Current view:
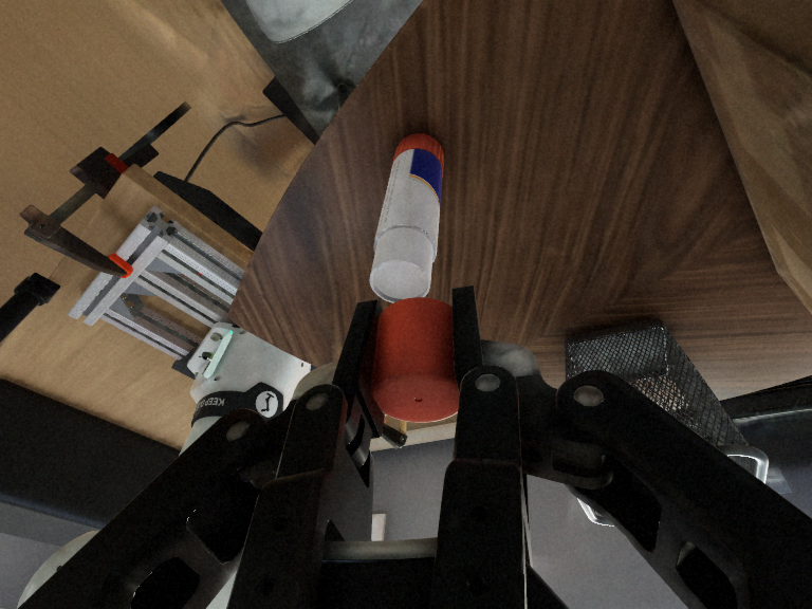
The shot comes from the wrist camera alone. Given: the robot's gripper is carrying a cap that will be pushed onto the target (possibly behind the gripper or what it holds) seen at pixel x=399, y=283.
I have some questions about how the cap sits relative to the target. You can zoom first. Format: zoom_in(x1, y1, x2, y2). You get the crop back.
zoom_in(310, 200, 570, 460)
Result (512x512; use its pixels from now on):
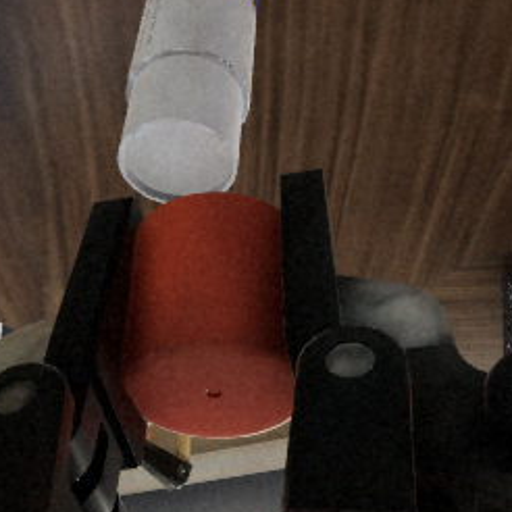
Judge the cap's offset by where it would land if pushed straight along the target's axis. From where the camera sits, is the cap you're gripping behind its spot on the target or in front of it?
In front
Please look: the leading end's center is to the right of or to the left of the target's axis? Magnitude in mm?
right, 8.7 mm
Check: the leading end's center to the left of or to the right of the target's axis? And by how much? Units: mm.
right, 8.7 mm
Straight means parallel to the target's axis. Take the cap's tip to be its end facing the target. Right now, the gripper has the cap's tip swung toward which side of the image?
Left
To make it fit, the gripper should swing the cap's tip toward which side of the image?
Right
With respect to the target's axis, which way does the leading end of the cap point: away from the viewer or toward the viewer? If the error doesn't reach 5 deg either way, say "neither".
neither
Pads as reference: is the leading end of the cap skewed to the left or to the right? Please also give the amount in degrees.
right, 1 deg
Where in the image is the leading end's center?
(217, 249)
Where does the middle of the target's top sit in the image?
(177, 164)
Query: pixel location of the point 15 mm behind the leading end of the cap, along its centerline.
(215, 328)
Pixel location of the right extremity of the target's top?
(237, 172)
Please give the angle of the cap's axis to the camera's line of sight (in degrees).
49 deg
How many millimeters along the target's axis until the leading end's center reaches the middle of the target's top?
27.8 mm
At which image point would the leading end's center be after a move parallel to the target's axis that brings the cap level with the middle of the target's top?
(228, 132)
